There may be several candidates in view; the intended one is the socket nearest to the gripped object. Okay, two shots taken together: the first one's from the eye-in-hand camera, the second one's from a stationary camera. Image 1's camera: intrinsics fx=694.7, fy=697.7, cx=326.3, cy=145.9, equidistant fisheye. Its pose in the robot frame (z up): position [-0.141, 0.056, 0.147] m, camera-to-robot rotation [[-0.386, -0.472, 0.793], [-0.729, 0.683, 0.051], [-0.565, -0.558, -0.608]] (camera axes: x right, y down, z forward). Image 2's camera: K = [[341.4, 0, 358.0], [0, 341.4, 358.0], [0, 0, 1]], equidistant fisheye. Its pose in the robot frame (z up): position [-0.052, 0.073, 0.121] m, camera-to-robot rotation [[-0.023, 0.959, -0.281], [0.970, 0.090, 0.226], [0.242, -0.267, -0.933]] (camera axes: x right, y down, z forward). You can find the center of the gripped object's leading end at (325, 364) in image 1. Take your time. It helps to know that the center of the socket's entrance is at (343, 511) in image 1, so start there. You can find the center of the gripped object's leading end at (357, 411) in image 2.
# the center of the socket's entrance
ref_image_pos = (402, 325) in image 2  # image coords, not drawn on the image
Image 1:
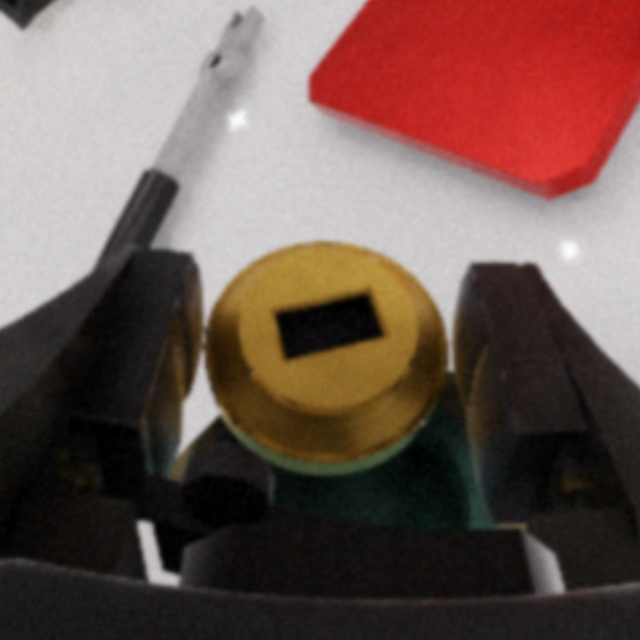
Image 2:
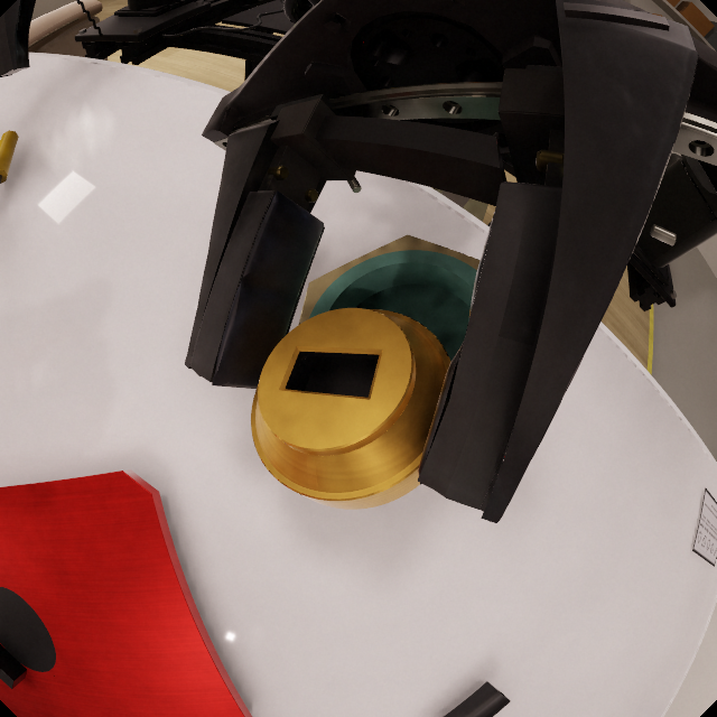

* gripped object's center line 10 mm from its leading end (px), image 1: (327, 341)
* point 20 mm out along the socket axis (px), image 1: (337, 476)
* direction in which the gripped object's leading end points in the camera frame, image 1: [-0.04, 0.65, 0.76]
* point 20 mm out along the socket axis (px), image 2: (388, 275)
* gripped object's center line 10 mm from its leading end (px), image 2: (342, 389)
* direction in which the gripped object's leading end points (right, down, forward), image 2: [0.30, 0.55, 0.78]
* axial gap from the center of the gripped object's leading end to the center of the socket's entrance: 7 mm
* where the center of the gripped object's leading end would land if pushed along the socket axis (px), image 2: (364, 420)
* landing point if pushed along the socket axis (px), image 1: (327, 379)

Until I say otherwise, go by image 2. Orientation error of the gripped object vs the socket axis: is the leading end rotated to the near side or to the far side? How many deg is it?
8° to the near side

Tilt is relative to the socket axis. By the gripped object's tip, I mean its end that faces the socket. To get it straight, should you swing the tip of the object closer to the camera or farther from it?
farther

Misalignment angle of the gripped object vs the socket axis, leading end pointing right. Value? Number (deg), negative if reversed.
0

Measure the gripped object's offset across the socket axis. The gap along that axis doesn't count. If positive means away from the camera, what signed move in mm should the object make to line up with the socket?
+20 mm

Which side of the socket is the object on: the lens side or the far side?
the lens side

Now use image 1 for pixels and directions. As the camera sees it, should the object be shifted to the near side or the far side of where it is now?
the near side

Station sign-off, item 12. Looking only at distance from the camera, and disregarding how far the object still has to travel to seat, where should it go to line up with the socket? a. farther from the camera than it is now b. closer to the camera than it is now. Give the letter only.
b
